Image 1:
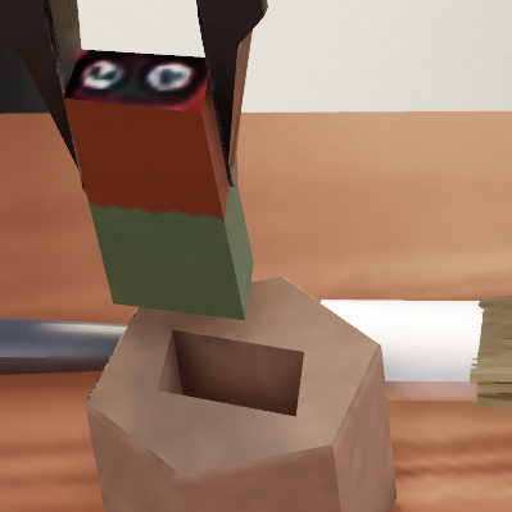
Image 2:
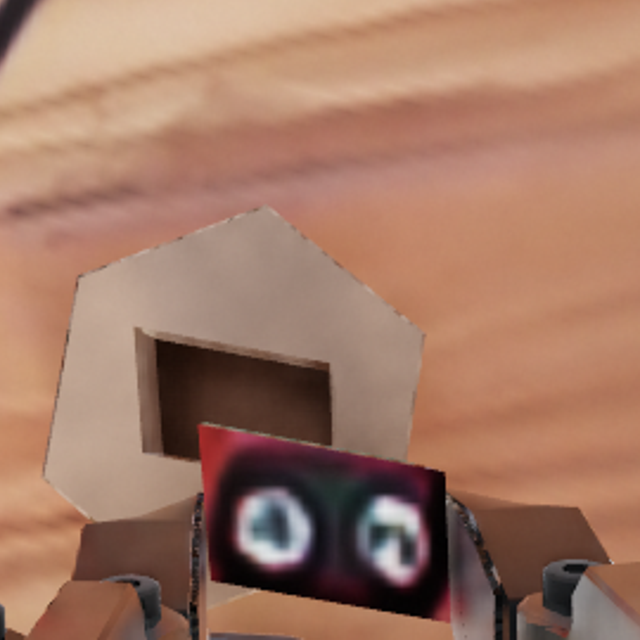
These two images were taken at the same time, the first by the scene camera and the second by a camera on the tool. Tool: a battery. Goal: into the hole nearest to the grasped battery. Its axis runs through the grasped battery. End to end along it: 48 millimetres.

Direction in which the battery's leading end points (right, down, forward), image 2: [0.03, 0.14, 0.99]
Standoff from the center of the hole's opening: 0.98 cm
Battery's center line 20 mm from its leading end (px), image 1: (166, 200)
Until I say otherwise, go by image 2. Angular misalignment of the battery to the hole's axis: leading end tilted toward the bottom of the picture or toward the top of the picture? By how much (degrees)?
2 degrees up
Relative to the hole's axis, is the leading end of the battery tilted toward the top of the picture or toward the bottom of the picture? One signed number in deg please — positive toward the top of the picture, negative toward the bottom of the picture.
2
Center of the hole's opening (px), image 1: (233, 372)
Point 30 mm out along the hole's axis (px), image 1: (215, 249)
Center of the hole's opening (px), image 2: (232, 405)
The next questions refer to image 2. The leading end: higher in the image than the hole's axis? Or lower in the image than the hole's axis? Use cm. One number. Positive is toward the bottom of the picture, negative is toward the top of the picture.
1.27
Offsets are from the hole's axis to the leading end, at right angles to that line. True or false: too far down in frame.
True
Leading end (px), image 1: (185, 284)
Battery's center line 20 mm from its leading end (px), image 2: (313, 511)
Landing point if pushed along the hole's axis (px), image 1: (191, 323)
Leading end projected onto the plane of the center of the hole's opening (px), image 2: (309, 501)
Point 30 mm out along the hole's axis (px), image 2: (216, 399)
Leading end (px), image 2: (307, 503)
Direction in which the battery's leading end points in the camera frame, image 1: [0.17, 0.75, 0.64]
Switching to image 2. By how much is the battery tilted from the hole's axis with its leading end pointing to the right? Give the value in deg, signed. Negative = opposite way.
-4
